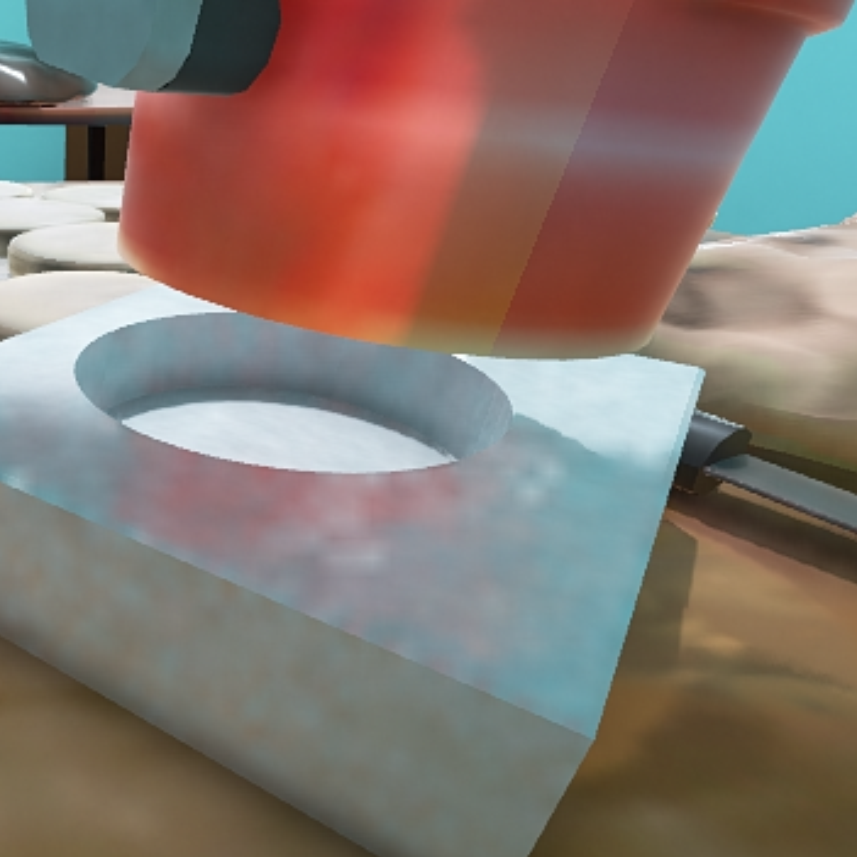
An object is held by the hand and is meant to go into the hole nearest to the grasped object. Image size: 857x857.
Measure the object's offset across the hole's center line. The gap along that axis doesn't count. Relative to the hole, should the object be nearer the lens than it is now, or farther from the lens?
Farther
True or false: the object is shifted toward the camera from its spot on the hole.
True
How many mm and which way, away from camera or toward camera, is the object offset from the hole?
16.8 mm toward the camera.
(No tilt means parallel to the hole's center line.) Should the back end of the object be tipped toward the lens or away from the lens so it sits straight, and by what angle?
Toward the lens, 2.3°
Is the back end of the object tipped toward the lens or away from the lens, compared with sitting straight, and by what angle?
Away from the lens, 2.3°
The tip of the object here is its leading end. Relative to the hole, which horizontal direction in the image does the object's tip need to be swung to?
Right
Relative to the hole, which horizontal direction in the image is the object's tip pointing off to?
Left
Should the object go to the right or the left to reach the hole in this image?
The left
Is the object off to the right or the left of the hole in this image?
The right
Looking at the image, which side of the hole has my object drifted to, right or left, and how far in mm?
Right, 8.5 mm
